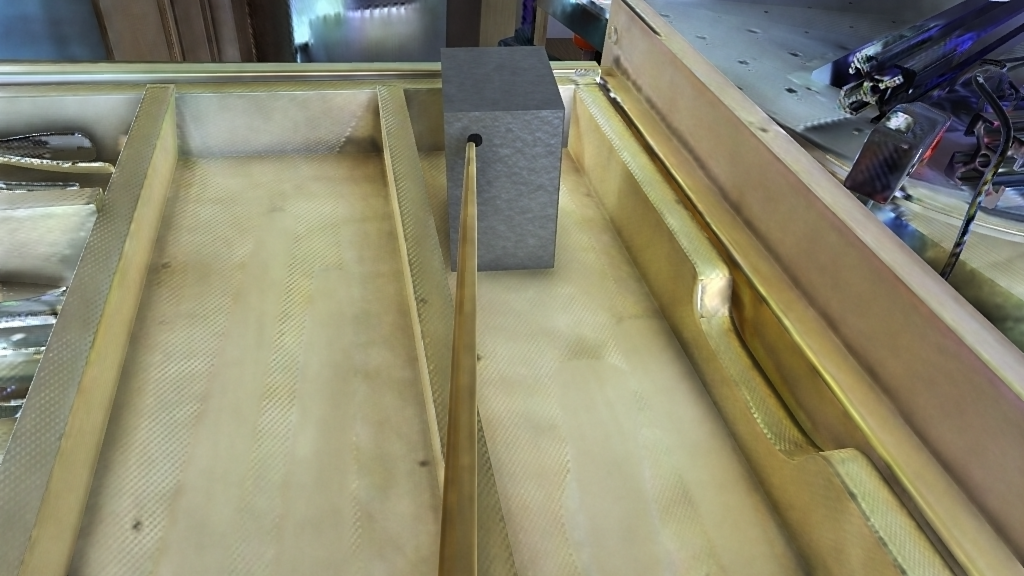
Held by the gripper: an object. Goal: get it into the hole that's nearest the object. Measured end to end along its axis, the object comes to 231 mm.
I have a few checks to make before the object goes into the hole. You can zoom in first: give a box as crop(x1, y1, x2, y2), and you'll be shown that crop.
crop(430, 110, 530, 210)
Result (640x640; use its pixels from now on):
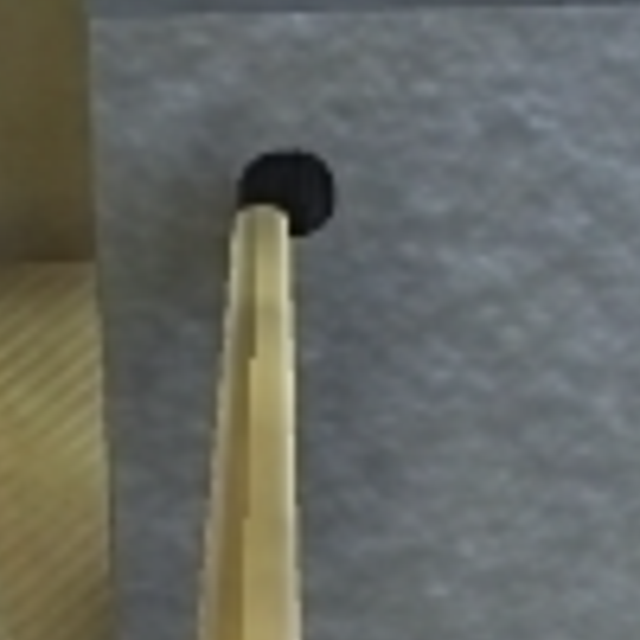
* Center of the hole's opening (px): [286, 194]
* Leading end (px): [261, 229]
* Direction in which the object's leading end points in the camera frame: [-0.03, -0.65, 0.76]

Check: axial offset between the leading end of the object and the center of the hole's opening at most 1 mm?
No
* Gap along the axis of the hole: 0.0043 m
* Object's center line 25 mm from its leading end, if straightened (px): [287, 481]
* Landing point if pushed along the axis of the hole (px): [257, 189]

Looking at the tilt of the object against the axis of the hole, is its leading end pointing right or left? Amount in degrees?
Right, 4°

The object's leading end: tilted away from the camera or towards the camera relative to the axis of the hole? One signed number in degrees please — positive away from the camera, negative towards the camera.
0
